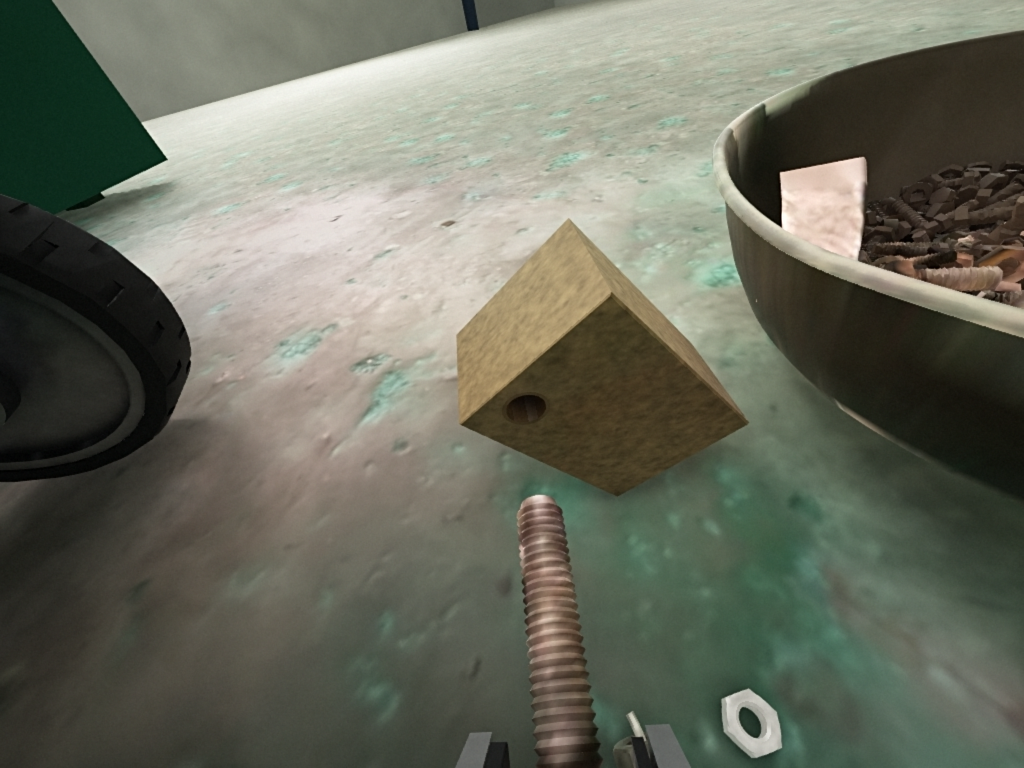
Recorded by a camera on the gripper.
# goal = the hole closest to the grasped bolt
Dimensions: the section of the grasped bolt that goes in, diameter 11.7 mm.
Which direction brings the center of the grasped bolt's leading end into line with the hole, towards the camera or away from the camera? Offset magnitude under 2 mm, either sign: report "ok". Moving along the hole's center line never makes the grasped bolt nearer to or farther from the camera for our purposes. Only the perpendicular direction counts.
towards

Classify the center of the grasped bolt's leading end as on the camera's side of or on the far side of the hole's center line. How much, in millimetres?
3.6 mm to the far side

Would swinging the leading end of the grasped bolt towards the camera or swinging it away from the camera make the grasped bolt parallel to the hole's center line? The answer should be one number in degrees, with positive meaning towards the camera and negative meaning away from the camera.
1

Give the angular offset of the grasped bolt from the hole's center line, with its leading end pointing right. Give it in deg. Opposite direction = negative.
3

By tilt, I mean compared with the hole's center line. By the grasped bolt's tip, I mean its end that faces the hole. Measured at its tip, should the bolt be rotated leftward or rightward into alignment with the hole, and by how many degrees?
Leftward, 3°

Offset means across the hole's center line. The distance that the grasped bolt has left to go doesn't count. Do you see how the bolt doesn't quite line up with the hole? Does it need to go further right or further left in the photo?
It needs to go further right.

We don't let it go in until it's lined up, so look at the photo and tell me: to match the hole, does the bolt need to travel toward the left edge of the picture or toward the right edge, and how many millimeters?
Toward the right edge, 1.6 mm

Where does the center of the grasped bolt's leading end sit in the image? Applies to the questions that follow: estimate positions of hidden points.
[538, 504]

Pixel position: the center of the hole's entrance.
[526, 409]

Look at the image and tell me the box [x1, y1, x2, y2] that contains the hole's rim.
[505, 394, 546, 422]

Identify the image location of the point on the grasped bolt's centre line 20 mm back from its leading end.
[548, 587]

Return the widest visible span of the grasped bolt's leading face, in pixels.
38

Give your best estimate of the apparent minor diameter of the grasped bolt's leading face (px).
19

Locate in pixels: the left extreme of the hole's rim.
[506, 412]

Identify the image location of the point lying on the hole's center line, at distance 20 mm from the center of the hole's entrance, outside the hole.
[537, 464]

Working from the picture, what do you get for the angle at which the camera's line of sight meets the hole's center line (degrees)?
49

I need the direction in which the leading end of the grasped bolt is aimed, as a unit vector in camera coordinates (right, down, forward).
[-0.06, -0.70, 0.71]

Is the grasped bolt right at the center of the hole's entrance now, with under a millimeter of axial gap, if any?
no

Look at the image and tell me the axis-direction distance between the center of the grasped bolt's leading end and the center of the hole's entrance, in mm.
29.5

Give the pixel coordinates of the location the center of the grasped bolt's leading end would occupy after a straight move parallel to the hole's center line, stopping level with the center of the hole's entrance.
[522, 417]
